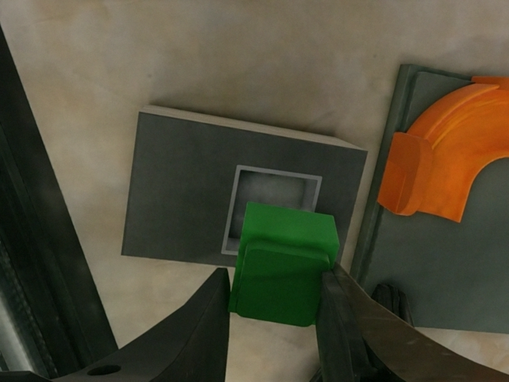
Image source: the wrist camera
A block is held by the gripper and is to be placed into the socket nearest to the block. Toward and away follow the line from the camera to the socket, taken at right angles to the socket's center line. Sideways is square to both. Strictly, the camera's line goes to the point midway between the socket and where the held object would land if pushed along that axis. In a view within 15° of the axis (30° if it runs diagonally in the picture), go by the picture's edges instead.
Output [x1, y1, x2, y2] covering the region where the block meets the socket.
[210, 130, 390, 310]
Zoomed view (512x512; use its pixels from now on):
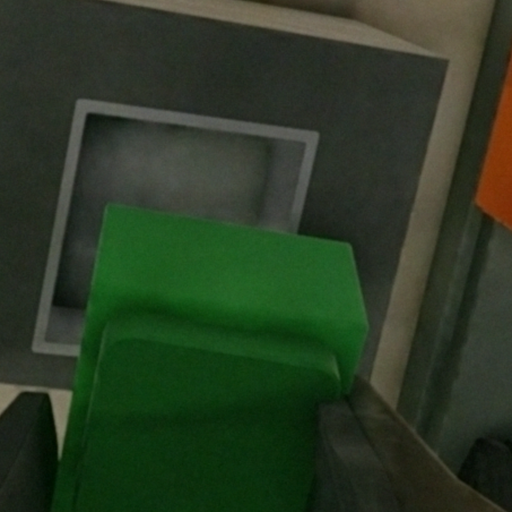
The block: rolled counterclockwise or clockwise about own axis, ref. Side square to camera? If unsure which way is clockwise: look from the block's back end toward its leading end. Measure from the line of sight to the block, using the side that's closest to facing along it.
clockwise
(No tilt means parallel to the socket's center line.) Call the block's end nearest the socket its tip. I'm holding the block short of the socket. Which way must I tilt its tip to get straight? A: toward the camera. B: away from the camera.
B
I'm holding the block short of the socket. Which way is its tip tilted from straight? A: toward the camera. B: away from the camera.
A
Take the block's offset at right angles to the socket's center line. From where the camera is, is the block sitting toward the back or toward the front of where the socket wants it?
back
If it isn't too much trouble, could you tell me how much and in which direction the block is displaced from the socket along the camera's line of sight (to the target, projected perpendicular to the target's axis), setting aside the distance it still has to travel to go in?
5.5 mm away from the camera
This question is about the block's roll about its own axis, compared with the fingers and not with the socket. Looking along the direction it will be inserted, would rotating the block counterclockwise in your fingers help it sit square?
Yes
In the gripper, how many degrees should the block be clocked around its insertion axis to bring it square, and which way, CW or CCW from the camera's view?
13° CCW
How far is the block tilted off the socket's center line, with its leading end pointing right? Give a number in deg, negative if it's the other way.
15
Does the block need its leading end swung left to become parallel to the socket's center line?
yes
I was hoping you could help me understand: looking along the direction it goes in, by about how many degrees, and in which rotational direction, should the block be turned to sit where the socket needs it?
2° clockwise
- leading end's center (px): [203, 332]
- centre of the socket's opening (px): [174, 242]
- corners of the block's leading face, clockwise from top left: [107, 198], [350, 240], [290, 454], [67, 416]
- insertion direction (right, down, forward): [-0.16, -0.25, 0.95]
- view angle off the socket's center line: 21°
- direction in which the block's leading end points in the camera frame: [0.04, -0.42, 0.91]
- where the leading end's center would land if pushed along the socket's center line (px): [176, 285]
